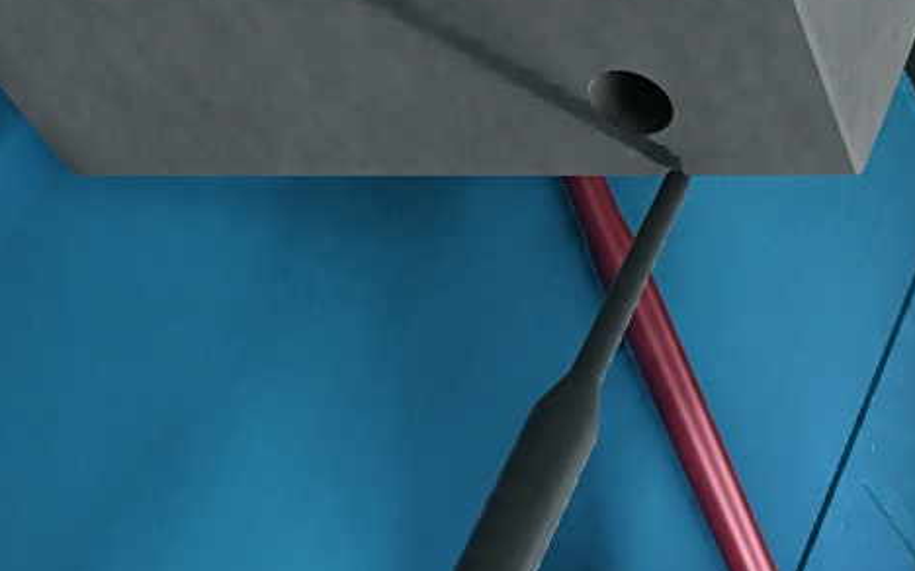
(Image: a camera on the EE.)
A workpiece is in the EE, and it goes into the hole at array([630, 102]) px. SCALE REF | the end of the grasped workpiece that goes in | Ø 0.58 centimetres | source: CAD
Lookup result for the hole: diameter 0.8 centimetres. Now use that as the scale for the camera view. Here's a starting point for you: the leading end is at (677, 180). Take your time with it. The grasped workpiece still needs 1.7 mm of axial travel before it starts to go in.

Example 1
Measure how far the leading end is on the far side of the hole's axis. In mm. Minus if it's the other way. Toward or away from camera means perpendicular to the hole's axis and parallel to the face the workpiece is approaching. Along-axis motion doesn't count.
5
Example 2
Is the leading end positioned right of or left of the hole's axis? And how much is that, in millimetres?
Right, 7 mm
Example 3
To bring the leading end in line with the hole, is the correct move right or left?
Left
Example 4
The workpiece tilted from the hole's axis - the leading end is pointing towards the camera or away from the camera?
Away
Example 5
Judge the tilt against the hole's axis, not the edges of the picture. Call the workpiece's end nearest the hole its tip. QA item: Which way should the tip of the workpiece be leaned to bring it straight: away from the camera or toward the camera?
The tip should be leaned 14° toward the camera.
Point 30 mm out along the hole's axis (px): (506, 372)
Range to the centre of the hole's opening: 17.0 cm
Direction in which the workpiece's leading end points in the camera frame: [0.39, -0.72, 0.58]
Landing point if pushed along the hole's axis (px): (683, 166)
